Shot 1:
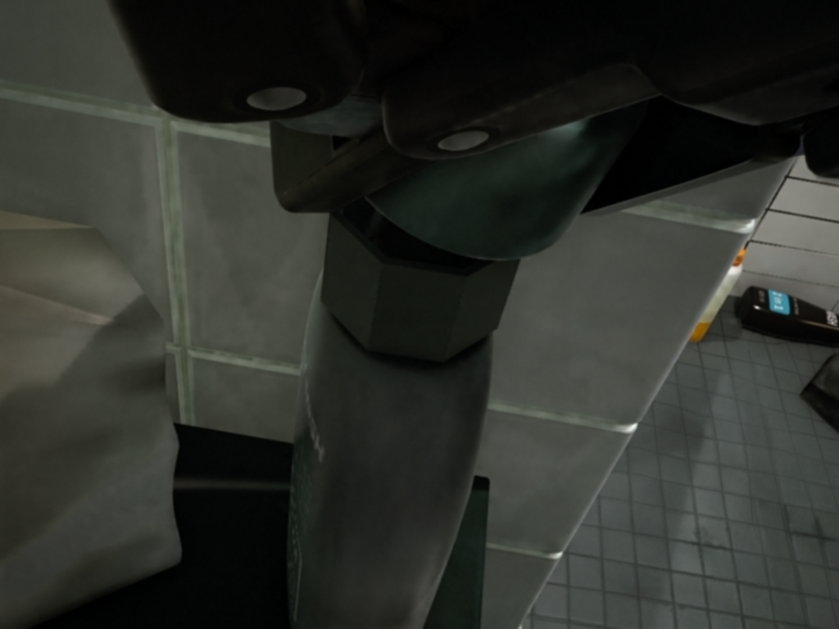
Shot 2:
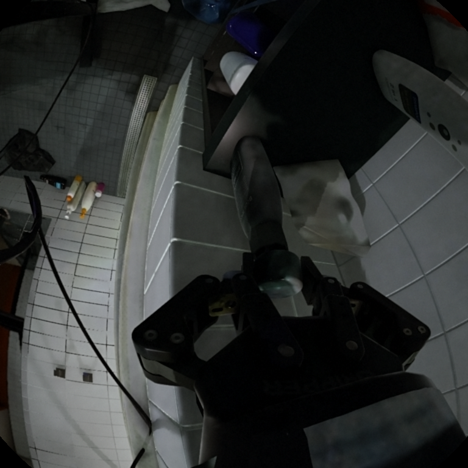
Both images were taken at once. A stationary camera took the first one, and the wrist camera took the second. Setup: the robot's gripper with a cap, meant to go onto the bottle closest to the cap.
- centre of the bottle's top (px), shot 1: (429, 201)
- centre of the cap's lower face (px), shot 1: (451, 168)
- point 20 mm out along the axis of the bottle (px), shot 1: (452, 90)
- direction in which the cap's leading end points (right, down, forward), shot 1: [-0.35, 0.63, 0.70]
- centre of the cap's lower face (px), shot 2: (276, 262)
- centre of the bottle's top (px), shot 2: (271, 253)
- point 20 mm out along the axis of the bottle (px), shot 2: (276, 275)
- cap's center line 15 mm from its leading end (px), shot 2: (277, 279)
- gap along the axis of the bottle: 11 mm
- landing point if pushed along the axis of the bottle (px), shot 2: (273, 249)
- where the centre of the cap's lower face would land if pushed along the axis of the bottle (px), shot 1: (438, 227)
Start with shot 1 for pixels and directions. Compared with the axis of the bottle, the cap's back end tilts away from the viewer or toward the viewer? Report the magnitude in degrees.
2° away
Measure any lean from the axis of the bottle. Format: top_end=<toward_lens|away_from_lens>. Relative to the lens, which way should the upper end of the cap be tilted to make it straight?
top_end=toward_lens
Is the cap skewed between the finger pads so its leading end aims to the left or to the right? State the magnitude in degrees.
1° right
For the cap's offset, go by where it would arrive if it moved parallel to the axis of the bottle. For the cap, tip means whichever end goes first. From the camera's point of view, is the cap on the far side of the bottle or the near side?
The near side
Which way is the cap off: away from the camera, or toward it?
toward
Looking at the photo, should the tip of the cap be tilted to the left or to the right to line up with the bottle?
To the right.
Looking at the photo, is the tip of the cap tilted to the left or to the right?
To the left.
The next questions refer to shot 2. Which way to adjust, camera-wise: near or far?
Far.
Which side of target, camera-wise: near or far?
Near.
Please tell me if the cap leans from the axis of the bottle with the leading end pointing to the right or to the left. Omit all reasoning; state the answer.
right
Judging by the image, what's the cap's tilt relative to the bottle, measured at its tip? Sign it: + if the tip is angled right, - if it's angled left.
9°
